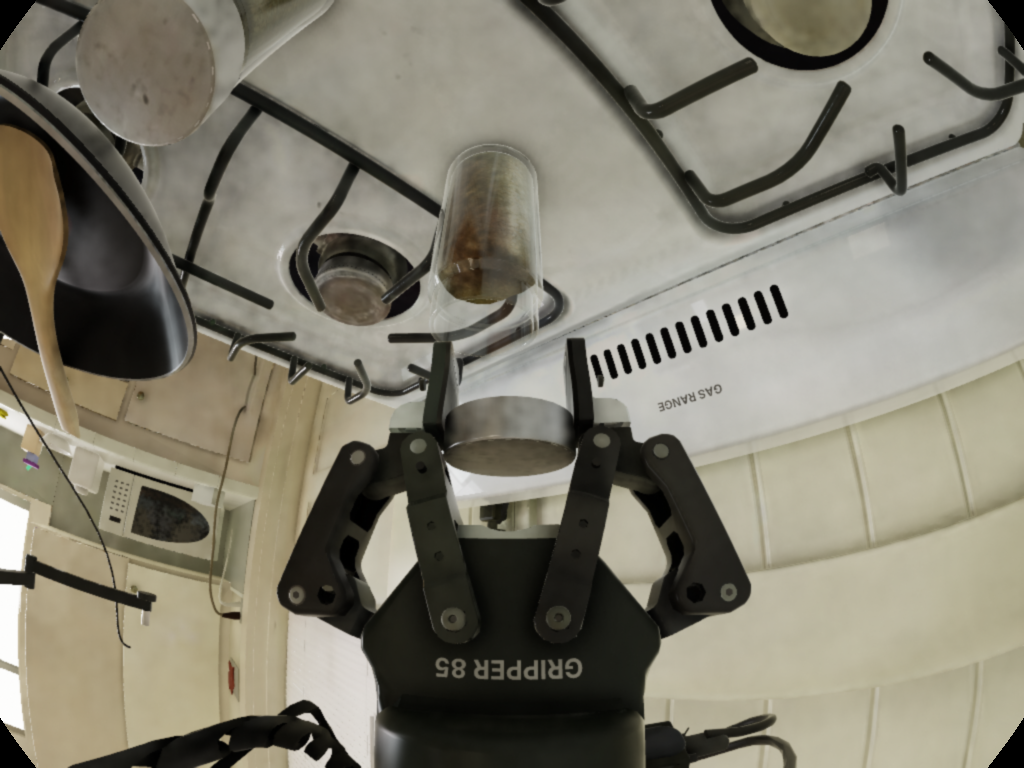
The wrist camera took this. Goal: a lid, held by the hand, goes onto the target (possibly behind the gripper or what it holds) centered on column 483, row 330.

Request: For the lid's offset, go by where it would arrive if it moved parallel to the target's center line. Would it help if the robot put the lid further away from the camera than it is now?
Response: No

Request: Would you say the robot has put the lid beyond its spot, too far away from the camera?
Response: Yes

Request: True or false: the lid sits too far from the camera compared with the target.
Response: True

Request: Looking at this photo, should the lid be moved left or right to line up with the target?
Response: It should be moved left.
